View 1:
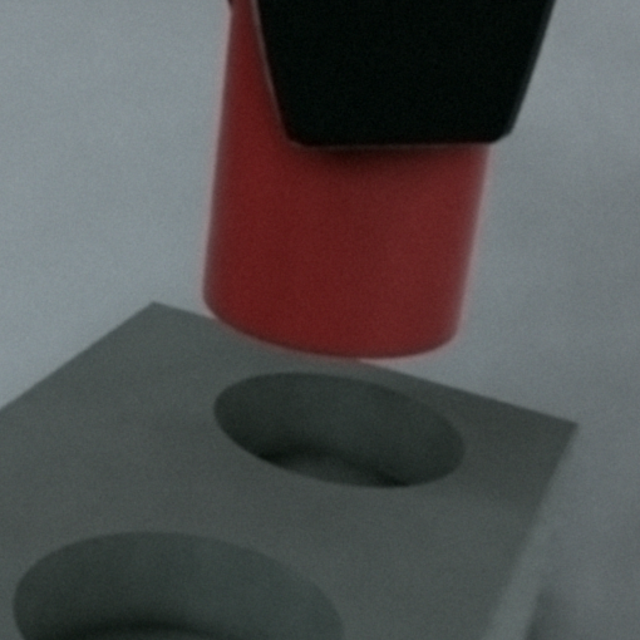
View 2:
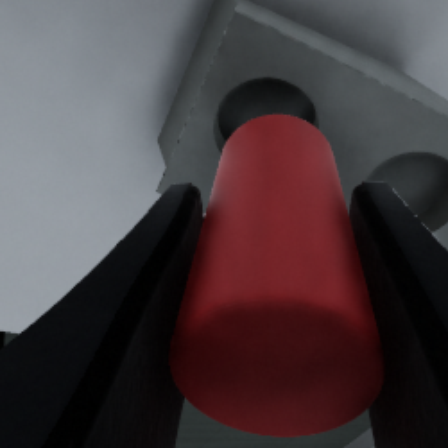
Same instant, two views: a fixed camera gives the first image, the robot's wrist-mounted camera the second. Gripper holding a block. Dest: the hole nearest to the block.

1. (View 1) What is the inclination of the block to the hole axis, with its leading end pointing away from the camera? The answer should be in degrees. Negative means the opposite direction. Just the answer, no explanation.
-1

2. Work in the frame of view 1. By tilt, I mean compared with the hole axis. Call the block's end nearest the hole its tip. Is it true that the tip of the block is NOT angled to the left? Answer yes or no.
yes

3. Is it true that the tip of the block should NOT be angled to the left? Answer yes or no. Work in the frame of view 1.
no

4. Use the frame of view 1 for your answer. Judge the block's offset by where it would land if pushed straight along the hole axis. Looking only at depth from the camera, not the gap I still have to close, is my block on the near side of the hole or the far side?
It's on the near side.

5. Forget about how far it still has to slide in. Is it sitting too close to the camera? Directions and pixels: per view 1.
Yes
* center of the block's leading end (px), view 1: [330, 312]
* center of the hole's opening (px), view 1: [340, 426]
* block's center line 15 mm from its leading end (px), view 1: [349, 176]
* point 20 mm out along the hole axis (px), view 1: [373, 260]
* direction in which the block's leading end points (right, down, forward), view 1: [-0.13, 0.90, 0.42]
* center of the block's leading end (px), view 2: [276, 166]
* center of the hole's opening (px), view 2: [265, 130]
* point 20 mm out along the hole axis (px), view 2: [265, 159]
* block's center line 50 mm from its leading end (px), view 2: [274, 324]
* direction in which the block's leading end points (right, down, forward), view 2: [0.10, -0.48, 0.87]
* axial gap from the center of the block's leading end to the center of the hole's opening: 14.7 mm
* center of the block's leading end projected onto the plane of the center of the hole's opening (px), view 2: [275, 144]
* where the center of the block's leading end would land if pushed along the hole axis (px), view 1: [307, 434]

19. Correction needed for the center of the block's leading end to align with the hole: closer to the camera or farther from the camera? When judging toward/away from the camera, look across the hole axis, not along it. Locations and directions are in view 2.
closer

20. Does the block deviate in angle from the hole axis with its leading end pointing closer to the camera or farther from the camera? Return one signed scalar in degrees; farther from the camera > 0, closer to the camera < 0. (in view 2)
-2

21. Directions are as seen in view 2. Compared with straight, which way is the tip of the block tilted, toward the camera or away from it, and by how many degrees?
Toward the camera, 2°

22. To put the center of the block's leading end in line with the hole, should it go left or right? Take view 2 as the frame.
left
